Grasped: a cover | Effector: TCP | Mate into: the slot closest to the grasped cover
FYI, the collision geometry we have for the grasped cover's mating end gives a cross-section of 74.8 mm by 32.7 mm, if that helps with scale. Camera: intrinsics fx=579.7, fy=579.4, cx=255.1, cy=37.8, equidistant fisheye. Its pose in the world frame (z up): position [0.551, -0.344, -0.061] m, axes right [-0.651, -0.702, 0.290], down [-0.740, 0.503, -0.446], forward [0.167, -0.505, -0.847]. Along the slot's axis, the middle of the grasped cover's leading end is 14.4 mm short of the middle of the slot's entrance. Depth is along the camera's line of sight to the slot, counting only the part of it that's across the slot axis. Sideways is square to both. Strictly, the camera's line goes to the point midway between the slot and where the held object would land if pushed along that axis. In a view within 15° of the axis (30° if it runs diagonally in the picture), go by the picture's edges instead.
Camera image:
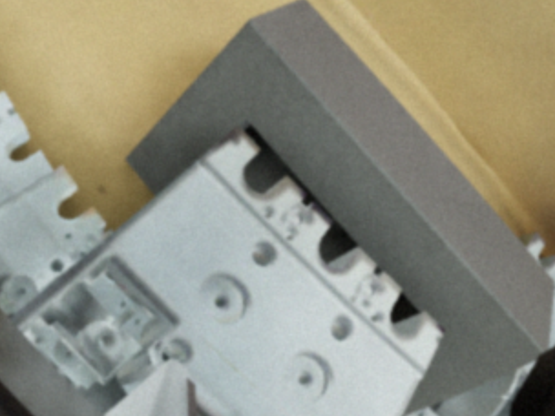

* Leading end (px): (309, 256)
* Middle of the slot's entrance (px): (297, 251)
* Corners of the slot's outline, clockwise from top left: (179, 183), (246, 119), (426, 319), (340, 360)
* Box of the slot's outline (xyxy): [179, 119, 426, 360]
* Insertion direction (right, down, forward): [0.47, -0.22, 0.86]
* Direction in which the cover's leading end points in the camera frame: [0.54, -0.38, 0.75]
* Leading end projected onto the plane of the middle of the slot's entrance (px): (329, 229)

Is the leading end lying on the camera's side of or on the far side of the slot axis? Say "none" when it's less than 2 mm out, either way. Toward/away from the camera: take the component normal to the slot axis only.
Camera's side

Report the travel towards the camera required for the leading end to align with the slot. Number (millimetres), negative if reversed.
-13.8

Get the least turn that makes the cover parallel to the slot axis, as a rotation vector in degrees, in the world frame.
[12, 2, -3]

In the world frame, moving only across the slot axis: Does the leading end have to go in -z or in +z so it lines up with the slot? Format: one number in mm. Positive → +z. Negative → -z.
-12.3

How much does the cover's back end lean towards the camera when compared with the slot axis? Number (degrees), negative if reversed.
-12

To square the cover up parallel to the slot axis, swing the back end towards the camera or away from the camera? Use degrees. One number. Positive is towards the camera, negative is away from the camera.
+12

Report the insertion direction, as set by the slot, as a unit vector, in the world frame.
[0.00, -0.87, -0.49]

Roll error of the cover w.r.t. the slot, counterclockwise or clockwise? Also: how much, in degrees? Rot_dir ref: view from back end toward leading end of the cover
Counterclockwise, 1 deg

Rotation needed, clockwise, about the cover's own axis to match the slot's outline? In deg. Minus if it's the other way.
+1

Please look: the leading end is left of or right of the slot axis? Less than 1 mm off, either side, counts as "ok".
Right

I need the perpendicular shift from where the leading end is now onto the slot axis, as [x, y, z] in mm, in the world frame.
[-0.3, 7.0, -12.3]
